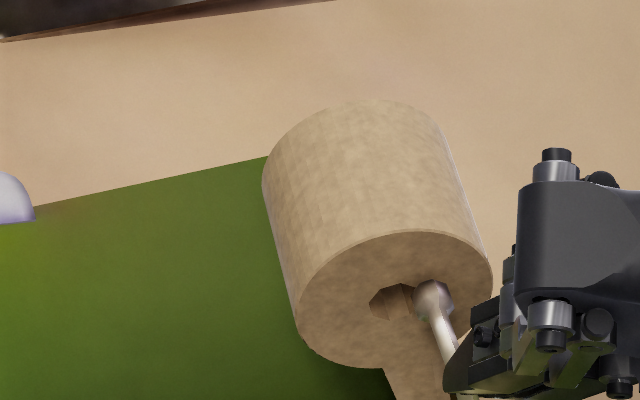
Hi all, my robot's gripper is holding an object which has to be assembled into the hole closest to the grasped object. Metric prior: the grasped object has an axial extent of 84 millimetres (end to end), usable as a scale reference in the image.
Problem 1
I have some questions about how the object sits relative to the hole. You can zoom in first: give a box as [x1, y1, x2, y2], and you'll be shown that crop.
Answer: [320, 180, 540, 400]
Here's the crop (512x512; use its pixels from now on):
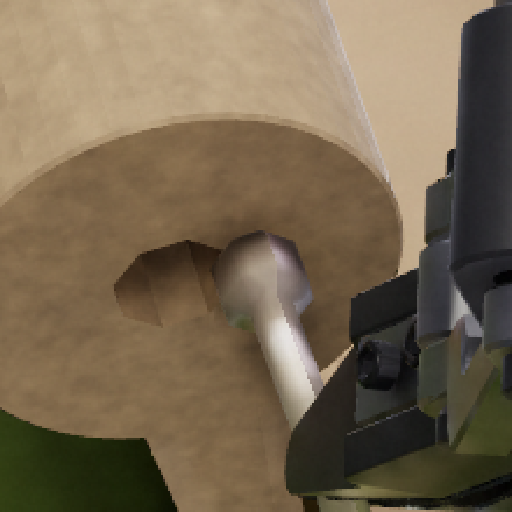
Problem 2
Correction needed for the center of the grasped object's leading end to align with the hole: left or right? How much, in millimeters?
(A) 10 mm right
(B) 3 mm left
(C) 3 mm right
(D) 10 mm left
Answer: D
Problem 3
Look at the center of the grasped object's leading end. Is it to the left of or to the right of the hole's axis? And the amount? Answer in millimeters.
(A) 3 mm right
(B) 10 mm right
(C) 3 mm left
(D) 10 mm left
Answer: B
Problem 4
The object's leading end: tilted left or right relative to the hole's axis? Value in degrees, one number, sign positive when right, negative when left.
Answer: -2
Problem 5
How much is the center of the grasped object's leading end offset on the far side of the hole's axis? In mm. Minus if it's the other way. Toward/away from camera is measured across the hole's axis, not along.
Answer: -1
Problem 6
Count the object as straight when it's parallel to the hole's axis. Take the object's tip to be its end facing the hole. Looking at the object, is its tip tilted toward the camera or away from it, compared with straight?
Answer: away
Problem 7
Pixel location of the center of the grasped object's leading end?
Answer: [252, 258]
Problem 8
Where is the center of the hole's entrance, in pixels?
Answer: [174, 284]
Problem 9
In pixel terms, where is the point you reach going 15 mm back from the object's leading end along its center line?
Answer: [285, 346]
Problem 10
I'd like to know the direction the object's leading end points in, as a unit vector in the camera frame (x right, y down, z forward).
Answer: [-0.21, -0.64, 0.74]
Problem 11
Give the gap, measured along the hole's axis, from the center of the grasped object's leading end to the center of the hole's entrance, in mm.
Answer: 1 mm
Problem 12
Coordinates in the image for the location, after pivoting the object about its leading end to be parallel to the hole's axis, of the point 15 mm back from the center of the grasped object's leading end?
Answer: [282, 353]
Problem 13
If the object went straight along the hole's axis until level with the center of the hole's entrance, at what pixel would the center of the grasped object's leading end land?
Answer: [251, 253]
